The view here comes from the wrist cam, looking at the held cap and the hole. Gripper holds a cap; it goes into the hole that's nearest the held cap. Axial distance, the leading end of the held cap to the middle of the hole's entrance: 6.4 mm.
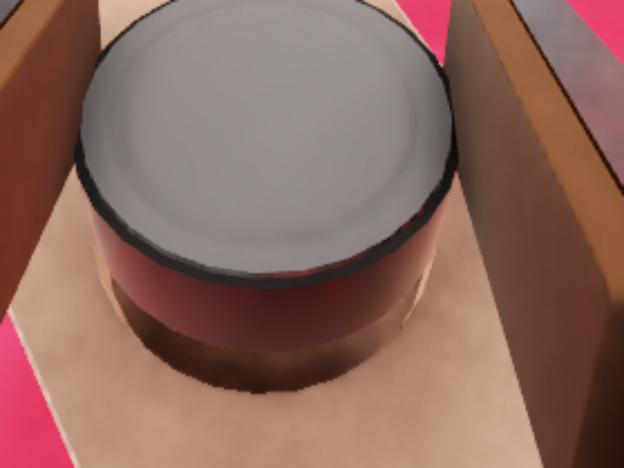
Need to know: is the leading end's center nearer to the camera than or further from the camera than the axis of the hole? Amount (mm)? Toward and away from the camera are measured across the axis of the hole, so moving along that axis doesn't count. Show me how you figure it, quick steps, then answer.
Leading end at (266, 195), hole at (263, 209)
Gap along the axis ≈ 6.4 mm
Pushed straight in, it lands at (267, 213)
Its miss has a component of 3.5 px nearer to the camera
Scale that way ≈ 9.08 px/mm
Offset = 3.5 / 9.08 = 0.4 mm
Answer: Nearer, 0.4 mm

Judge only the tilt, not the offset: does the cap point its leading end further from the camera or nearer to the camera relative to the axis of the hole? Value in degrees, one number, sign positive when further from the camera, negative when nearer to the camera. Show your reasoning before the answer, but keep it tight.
Leading end at (266, 195)
10 mm back along its center line: (265, 134)
If it were straight, that would be at (264, 162)
The difference has a component of 29.3 px further from the camera
At about 10.33 px/mm, that's 29.3 / 10.33 = 2.8 mm
Its tail end leans asin(2.8 / 10) = 16° that way, so its leading end points nearer to the camera
Answer: -16

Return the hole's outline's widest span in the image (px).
345 px

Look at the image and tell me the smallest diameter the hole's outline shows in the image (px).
335 px

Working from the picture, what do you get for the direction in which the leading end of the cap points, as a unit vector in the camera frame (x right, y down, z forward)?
[0.01, 0.67, 0.74]

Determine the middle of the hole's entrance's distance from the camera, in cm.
9.6 cm

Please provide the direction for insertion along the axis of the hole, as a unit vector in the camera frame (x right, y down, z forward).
[0.03, 0.43, 0.90]

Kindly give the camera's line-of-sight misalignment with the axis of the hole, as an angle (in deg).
16°

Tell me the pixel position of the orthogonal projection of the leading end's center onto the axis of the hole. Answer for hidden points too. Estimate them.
(261, 192)

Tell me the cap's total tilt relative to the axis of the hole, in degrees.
17°
